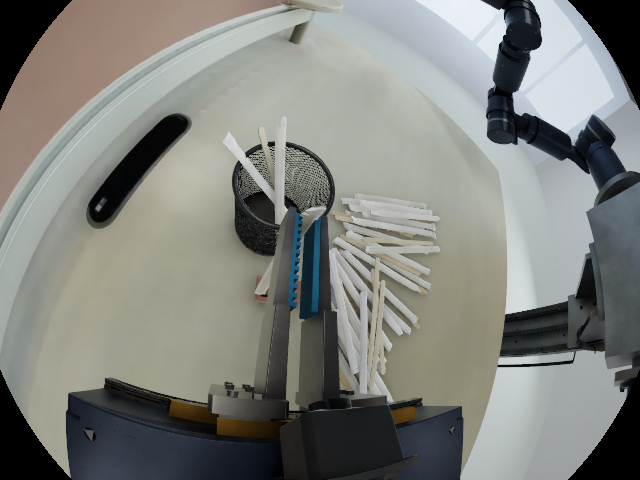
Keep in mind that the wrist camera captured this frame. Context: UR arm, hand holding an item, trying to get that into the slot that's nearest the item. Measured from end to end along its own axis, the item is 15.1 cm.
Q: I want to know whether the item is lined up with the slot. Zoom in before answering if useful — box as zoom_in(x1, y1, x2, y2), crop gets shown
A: zoom_in(210, 230, 310, 330)
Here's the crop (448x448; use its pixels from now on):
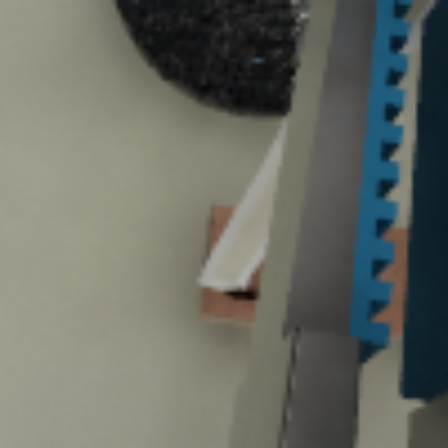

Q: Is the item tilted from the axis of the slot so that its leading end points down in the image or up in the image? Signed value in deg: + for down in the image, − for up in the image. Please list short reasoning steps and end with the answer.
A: Leading end at (220, 284)
50 mm back along its center line: (267, 212)
If it were straight, that would be at (248, 253)
The difference has a component of 43.3 px up in the image
At about 5.49 px/mm, that's 43.3 / 5.49 = 7.9 mm
Its rear end leans asin(7.9 / 50) = 9° that way, so its leading end points down in the image
Answer: 9

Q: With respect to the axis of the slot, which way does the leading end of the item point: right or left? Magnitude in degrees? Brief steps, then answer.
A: Leading end at (220, 284)
50 mm back along its center line: (267, 212)
If it were straight, that would be at (248, 253)
The difference has a component of 17.5 px right
At about 5.52 px/mm, that's 17.5 / 5.52 = 3.2 mm
Its rear end leans asin(3.2 / 50) = 4° that way, so its leading end points left
Answer: left, 4°
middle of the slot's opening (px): (247, 292)
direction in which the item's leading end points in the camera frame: [-0.39, 0.46, 0.80]
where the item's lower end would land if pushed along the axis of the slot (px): (216, 289)
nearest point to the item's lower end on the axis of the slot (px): (252, 287)
